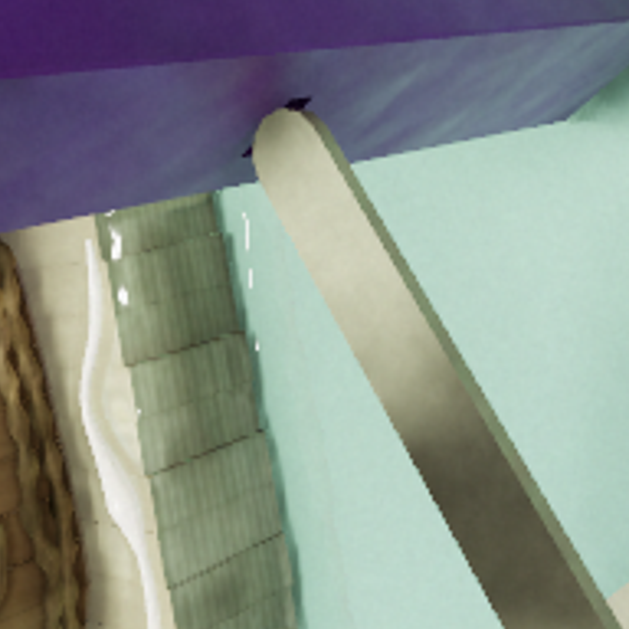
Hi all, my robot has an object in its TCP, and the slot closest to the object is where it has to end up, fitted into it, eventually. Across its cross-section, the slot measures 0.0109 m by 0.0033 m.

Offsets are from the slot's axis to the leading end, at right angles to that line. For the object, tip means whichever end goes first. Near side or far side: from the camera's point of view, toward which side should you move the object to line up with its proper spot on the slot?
Far side
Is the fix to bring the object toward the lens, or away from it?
Away from the lens, 5 mm.
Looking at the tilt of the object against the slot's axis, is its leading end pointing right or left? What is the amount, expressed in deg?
0.6 degrees left
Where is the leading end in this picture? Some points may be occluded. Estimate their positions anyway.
(271, 116)
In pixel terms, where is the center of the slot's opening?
(276, 127)
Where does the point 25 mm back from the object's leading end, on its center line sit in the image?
(392, 330)
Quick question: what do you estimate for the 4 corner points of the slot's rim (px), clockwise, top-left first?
(290, 99), (313, 96), (262, 153), (240, 157)
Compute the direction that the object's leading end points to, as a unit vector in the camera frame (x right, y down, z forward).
[-0.48, -0.78, 0.40]
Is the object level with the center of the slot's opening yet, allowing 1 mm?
yes
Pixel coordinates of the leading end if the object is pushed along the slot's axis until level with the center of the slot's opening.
(268, 111)
